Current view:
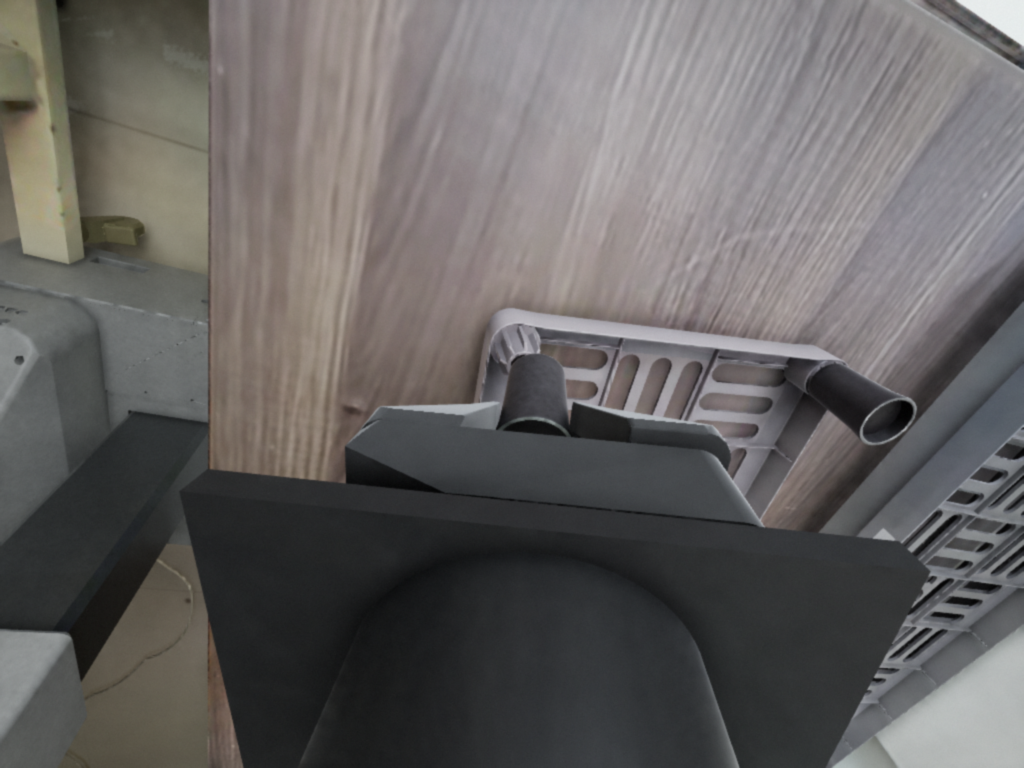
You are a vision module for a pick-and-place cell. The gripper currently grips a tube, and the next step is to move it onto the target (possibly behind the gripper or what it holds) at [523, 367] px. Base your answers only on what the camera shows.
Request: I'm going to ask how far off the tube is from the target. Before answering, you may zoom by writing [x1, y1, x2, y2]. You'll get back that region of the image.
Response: [480, 320, 620, 460]
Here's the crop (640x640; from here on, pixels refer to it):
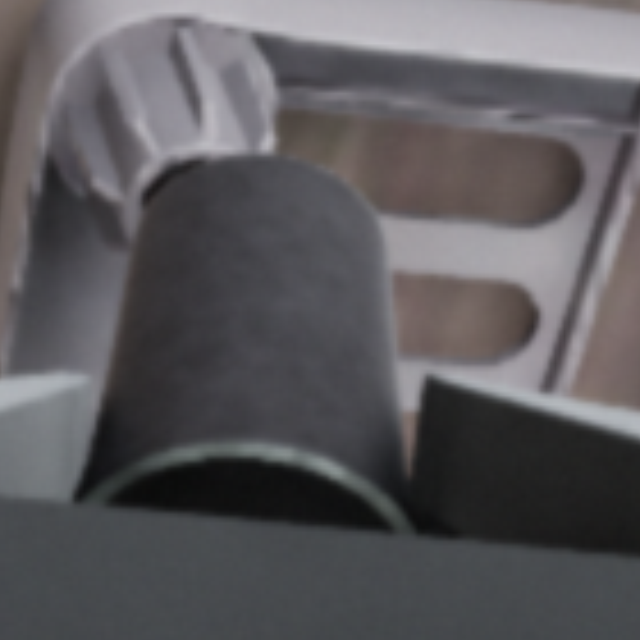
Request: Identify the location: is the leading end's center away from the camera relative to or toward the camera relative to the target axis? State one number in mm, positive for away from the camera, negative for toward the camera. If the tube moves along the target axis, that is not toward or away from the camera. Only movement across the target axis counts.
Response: -0.9
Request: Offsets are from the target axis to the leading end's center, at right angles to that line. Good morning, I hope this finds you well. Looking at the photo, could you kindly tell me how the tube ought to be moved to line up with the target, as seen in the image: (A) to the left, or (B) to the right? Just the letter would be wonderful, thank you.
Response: A
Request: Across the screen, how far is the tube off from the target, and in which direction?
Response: 4.2 mm to the right
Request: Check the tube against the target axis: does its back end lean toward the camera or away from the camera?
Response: away
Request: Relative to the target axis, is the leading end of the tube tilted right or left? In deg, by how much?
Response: right, 15°
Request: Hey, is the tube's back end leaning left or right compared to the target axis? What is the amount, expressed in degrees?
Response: left, 15°
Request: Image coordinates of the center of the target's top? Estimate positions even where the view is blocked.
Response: (199, 215)
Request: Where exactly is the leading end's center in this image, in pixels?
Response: (260, 248)
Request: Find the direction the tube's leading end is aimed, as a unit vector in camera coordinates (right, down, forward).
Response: [0.08, -0.63, 0.77]
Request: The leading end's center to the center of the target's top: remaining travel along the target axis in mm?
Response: 10.9 mm
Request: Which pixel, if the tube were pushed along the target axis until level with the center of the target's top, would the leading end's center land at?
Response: (238, 191)
